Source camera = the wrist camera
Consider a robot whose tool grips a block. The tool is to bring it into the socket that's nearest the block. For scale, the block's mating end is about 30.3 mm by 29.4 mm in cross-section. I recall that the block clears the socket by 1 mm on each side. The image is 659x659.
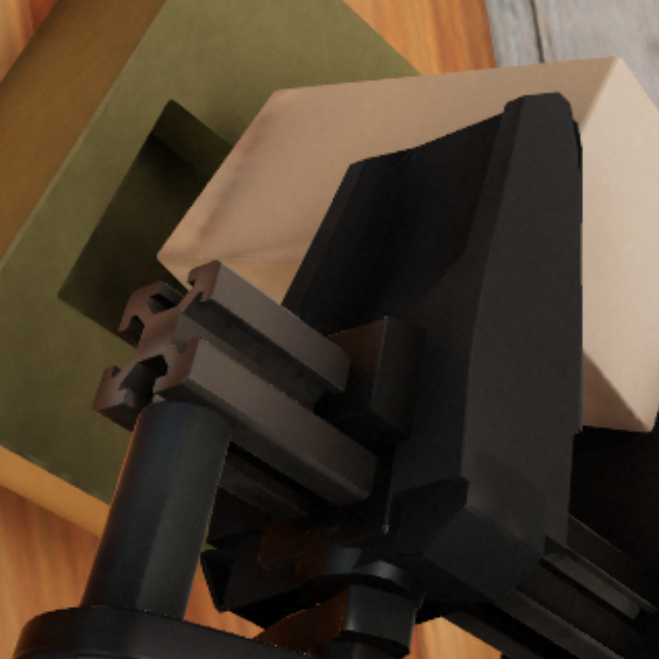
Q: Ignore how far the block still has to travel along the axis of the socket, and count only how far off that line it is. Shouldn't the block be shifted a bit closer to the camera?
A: Yes

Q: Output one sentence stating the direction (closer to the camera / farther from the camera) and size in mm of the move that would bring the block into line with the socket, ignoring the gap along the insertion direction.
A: Move it 4.3 mm closer to the camera.

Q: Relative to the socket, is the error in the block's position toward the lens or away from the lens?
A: Away from the lens

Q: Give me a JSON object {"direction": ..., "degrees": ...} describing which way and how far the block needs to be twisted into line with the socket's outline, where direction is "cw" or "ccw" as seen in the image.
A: {"direction": "ccw", "degrees": 9}

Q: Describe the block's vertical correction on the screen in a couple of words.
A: Move it down

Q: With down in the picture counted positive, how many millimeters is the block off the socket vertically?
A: -1.8 mm
